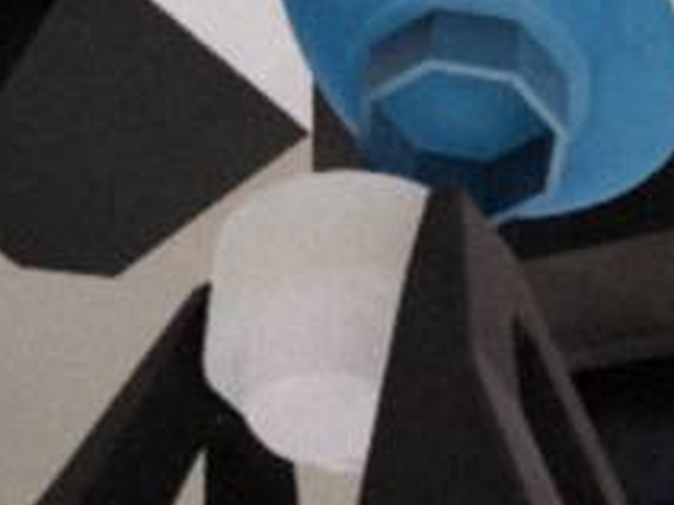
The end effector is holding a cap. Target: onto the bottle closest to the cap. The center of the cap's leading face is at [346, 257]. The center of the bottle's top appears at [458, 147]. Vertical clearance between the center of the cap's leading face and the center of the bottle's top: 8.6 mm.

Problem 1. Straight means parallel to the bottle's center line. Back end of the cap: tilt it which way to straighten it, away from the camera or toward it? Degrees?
Toward the camera, 7°
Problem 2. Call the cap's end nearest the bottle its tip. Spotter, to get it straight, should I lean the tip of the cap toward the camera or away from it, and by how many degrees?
Away from the camera, 7°
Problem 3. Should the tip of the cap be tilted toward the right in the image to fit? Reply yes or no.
yes
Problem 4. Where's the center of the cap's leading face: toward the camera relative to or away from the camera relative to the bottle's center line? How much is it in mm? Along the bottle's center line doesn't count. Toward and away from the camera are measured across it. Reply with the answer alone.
Away, 12.1 mm
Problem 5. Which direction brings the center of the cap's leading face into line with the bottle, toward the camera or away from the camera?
Toward
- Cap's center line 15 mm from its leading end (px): [350, 376]
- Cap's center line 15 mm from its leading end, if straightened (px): [327, 362]
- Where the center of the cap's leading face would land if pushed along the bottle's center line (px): [356, 205]
